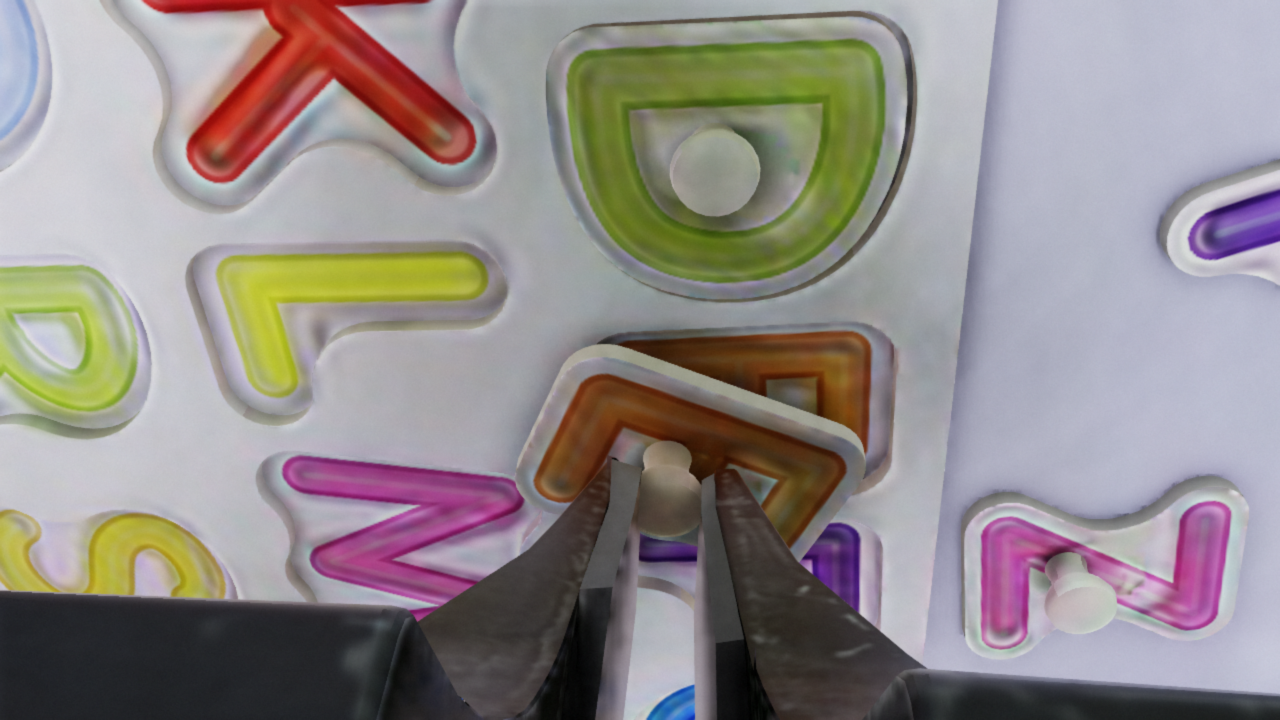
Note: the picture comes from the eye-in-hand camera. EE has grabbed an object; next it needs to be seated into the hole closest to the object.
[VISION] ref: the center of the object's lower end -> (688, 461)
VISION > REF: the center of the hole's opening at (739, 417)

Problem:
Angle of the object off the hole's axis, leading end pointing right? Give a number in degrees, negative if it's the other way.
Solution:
1
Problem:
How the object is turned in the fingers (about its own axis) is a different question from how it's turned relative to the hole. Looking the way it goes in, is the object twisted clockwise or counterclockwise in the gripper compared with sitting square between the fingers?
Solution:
It's twisted clockwise in the gripper.
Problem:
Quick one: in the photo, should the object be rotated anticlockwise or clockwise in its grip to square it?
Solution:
It should be rotated anticlockwise in its grip.
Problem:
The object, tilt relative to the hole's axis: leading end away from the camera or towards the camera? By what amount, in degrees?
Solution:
6 degrees towards
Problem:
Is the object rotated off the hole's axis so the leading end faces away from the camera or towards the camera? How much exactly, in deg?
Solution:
6 degrees towards
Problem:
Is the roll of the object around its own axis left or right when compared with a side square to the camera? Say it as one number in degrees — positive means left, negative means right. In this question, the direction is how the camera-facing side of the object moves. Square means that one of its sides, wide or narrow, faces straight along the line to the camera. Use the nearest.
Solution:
-23
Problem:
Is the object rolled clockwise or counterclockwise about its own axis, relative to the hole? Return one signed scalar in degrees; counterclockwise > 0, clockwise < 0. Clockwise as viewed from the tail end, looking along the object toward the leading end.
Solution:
-28
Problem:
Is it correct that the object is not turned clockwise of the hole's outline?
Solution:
No
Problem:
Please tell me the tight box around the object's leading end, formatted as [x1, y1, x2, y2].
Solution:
[521, 343, 861, 560]
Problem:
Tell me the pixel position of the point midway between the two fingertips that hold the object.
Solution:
(667, 458)
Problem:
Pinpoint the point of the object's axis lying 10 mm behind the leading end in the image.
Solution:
(686, 512)
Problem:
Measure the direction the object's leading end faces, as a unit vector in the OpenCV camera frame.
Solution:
[0.05, -0.62, 0.79]
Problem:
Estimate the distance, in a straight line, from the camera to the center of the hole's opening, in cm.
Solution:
16.7 cm
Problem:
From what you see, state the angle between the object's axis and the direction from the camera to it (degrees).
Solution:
43
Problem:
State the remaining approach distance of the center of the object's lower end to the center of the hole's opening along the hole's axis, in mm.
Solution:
10.8 mm
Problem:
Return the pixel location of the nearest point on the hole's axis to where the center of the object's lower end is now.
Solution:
(742, 461)
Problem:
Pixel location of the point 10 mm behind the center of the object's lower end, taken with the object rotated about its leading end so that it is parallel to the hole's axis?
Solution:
(687, 506)
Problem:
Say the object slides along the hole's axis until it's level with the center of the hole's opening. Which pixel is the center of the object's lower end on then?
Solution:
(688, 417)
